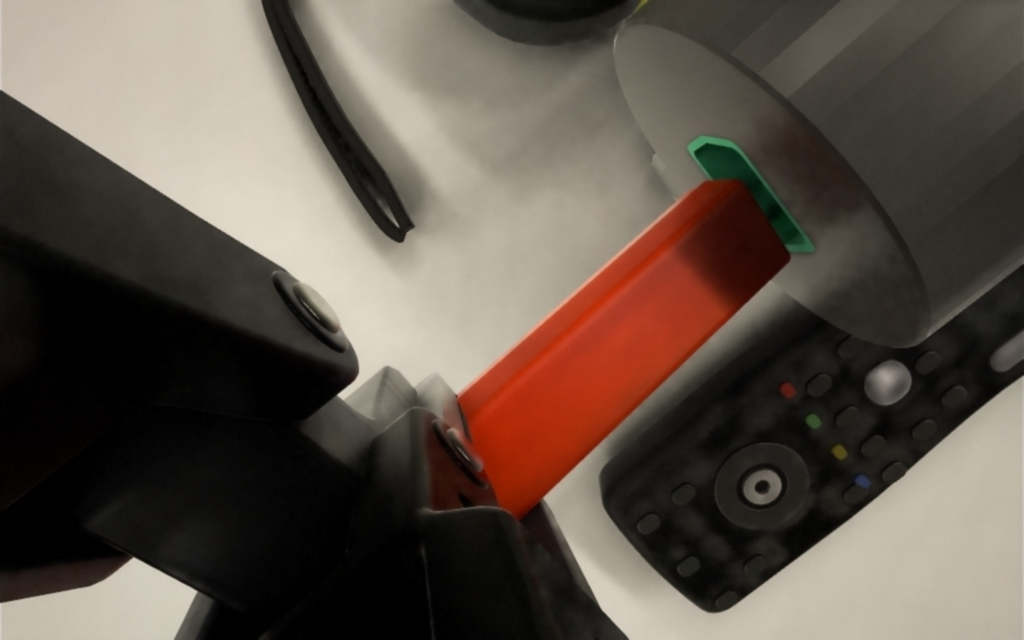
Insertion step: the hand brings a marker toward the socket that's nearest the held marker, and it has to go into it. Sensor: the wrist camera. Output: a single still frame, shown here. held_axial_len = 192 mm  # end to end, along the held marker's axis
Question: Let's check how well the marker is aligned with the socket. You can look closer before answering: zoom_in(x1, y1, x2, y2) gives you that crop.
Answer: zoom_in(460, 0, 980, 520)
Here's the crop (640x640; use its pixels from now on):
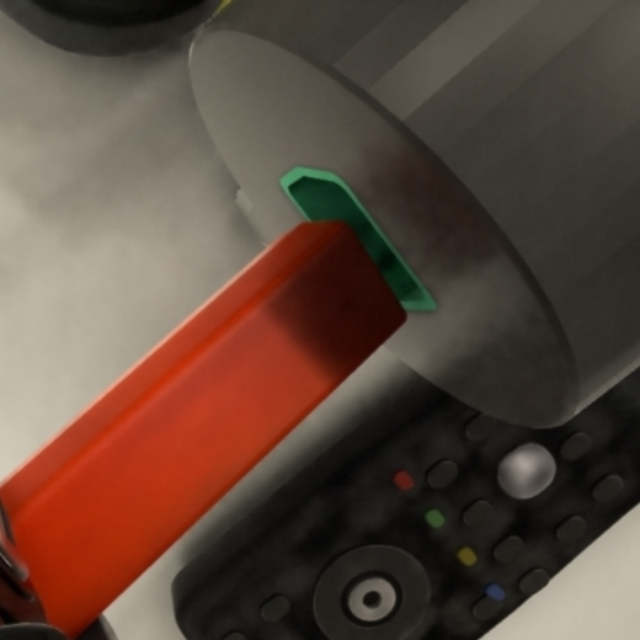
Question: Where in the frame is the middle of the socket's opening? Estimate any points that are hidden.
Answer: [352, 240]
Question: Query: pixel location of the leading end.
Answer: [339, 276]
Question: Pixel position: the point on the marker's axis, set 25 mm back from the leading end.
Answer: [221, 385]
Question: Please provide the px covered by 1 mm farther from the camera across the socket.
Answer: 2.0
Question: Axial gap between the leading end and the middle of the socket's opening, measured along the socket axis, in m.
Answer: 0.005 m
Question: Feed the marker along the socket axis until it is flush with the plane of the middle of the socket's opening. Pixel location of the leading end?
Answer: [366, 254]
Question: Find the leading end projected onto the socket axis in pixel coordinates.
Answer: [325, 262]
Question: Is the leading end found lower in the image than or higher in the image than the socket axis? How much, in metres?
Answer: 0.003 m lower
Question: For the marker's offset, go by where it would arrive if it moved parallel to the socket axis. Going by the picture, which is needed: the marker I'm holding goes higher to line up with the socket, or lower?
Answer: higher
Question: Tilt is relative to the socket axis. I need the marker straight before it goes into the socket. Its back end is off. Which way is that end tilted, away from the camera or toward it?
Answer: Toward the camera.
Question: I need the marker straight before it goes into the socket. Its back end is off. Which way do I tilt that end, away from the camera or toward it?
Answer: Away from the camera.
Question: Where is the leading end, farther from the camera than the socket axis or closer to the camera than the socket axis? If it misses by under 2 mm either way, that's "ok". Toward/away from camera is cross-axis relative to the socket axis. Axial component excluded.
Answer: ok
